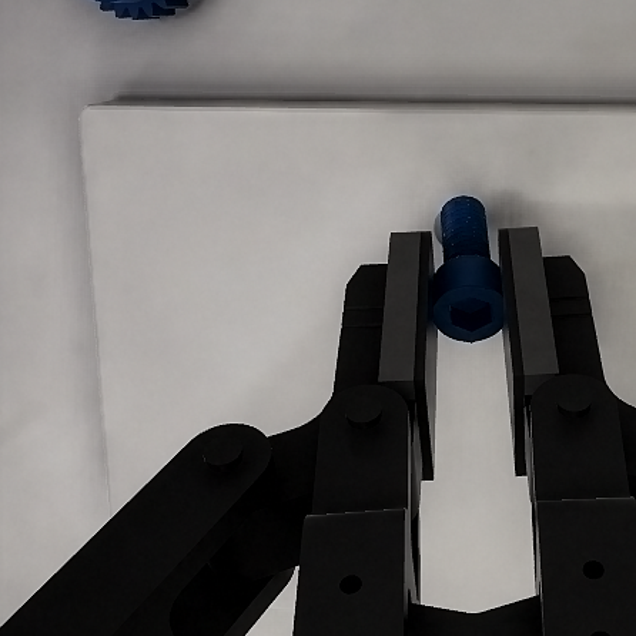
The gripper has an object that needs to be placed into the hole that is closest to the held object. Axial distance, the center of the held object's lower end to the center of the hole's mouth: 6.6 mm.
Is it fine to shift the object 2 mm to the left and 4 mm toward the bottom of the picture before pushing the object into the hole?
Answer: No. Swing the object's rear end 12 degrees to the left and 26 degrees toward the top of the picture, pivoting on its leading end. Then make that move, and slide it straight in.
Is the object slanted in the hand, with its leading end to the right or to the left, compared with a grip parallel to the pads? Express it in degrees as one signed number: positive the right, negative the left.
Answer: -2
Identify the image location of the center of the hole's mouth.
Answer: x=457, y=228
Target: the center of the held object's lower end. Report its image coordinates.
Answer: x=462, y=212
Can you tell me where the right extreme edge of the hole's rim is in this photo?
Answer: x=480, y=228
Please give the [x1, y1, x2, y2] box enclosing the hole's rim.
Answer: [434, 205, 480, 251]
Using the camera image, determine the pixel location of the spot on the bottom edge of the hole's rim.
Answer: x=457, y=251
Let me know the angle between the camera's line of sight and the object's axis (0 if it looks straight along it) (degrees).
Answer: 36
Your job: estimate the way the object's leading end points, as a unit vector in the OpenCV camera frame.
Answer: [-0.10, -0.60, 0.80]
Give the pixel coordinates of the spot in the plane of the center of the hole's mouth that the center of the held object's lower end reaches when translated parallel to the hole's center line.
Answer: x=469, y=205
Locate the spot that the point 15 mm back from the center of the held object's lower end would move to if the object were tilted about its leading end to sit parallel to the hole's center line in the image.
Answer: x=446, y=228
